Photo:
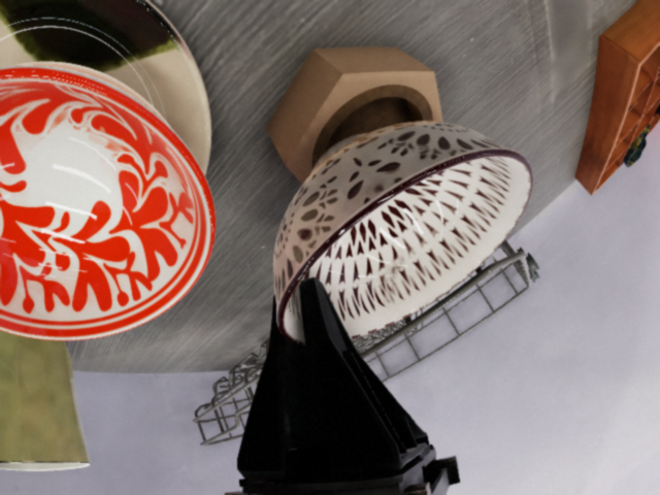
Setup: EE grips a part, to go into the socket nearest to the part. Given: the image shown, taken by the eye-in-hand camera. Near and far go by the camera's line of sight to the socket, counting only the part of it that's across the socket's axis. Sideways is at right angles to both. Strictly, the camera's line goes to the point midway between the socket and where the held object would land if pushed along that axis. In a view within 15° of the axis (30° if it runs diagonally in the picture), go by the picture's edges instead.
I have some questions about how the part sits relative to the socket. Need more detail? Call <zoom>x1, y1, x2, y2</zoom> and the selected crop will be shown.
<zoom>160, 20, 490, 350</zoom>
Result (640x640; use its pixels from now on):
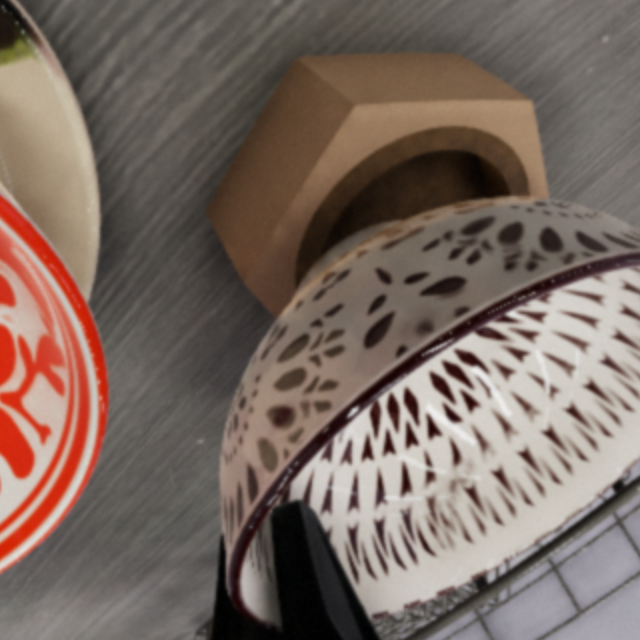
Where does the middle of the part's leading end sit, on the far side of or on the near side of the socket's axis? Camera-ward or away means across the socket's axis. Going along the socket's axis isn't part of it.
far side
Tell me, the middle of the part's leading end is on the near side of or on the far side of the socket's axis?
far side
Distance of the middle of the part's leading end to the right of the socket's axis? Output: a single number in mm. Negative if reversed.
-17.2
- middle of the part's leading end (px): [375, 297]
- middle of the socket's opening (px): [421, 246]
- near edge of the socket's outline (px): [372, 179]
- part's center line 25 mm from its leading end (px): [424, 366]
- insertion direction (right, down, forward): [-0.41, -0.77, 0.49]
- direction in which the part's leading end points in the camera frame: [-0.40, -0.76, 0.52]
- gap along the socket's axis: 1.6 mm
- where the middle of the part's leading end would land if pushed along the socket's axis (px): [372, 293]
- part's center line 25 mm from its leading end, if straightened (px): [424, 367]
